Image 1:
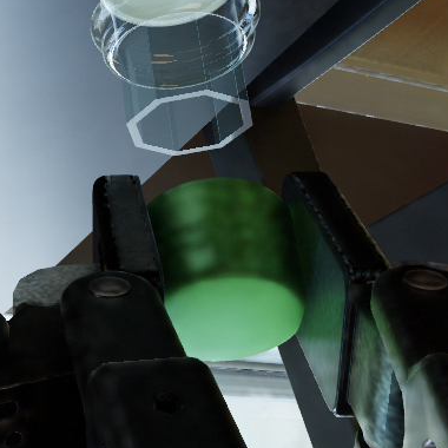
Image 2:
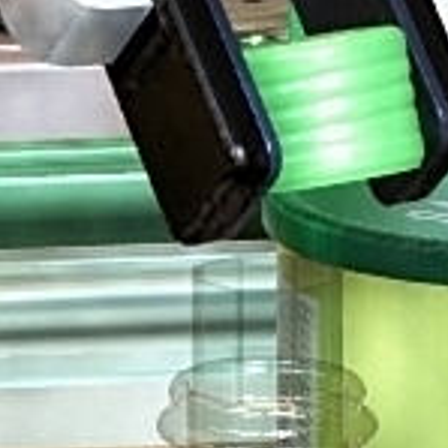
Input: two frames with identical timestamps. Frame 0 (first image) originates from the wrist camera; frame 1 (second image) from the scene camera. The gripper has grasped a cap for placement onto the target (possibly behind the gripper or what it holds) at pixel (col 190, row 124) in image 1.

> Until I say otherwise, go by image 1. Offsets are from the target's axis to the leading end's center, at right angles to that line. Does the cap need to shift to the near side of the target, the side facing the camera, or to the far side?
near
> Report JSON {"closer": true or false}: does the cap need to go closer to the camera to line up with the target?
{"closer": true}
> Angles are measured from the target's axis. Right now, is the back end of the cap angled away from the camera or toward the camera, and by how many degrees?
Toward the camera, 14 degrees
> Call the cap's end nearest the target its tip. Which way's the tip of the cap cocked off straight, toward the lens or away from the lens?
Away
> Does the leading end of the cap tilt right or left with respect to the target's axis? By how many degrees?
0°
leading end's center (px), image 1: [211, 227]
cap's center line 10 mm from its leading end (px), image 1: [219, 278]
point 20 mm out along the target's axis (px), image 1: [207, 240]
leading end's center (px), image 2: [325, 180]
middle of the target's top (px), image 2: [267, 273]
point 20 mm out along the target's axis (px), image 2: [267, 118]
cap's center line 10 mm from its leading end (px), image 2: [312, 101]
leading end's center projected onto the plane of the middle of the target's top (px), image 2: [324, 286]
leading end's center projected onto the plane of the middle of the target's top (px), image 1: [200, 152]
